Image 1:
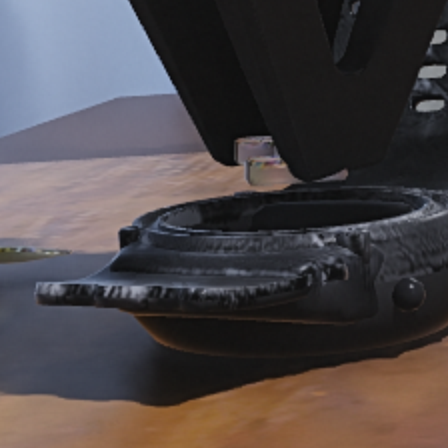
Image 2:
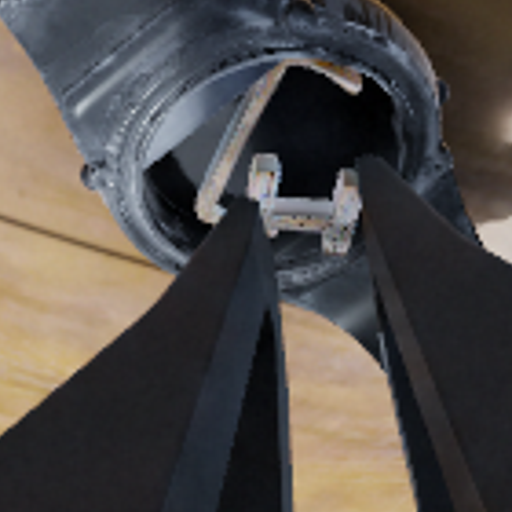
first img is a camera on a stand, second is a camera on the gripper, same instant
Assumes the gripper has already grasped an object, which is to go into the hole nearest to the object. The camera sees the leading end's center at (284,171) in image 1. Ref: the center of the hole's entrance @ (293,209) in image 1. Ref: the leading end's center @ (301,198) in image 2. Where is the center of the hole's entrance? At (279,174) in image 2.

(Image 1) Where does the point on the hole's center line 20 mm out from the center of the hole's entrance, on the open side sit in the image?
(283,65)

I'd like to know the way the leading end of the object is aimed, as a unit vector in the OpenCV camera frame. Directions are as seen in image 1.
[0.01, 0.97, 0.24]

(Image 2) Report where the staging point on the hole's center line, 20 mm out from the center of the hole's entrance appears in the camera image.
(316,284)

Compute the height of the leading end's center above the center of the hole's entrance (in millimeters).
5.3 mm

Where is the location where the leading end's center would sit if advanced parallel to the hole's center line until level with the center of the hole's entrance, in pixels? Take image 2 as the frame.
(292,171)

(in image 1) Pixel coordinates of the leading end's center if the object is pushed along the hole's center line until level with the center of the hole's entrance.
(287,208)

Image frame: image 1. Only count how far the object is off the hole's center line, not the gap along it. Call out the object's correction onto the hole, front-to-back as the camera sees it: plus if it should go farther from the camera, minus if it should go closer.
-1.5 mm

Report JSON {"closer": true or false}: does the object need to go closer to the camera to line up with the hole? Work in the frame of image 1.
{"closer": true}

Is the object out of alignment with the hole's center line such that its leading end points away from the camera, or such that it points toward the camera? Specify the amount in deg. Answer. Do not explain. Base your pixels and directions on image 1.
away, 8°

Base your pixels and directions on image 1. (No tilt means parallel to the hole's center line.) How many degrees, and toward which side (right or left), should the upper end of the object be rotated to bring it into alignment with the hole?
4° to the left

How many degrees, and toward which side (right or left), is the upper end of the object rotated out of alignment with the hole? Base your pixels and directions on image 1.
4° to the right
